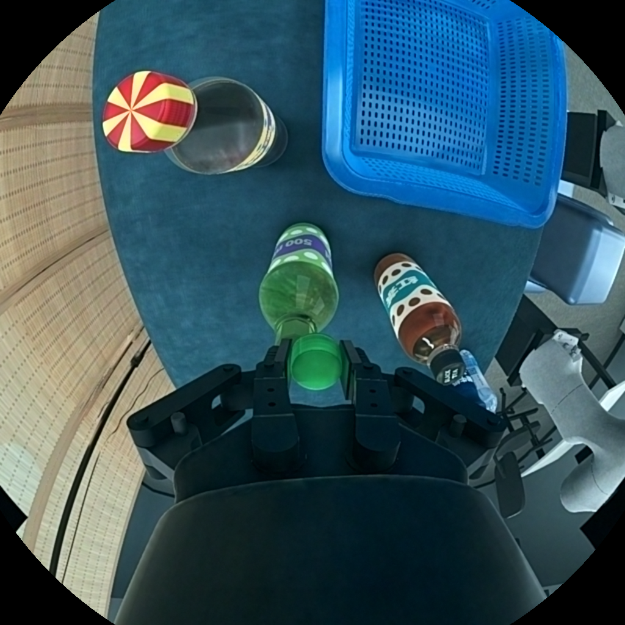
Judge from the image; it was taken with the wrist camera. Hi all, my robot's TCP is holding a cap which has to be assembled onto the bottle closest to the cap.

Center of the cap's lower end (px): (316, 354)
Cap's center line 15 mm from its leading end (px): (316, 367)
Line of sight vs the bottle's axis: 43°
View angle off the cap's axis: 32°
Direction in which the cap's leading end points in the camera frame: [0.00, -0.38, 0.93]
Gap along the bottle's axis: 0.0049 m
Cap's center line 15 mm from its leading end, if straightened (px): (316, 371)
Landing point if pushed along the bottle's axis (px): (316, 348)
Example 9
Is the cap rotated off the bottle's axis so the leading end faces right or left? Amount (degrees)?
Right, 1°
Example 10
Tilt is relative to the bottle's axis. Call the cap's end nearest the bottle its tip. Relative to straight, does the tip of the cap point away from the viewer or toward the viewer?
away
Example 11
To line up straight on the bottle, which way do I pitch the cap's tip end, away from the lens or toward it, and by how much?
Toward the lens, 12°
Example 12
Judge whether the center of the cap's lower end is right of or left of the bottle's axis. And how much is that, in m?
Right, 0.0140 m
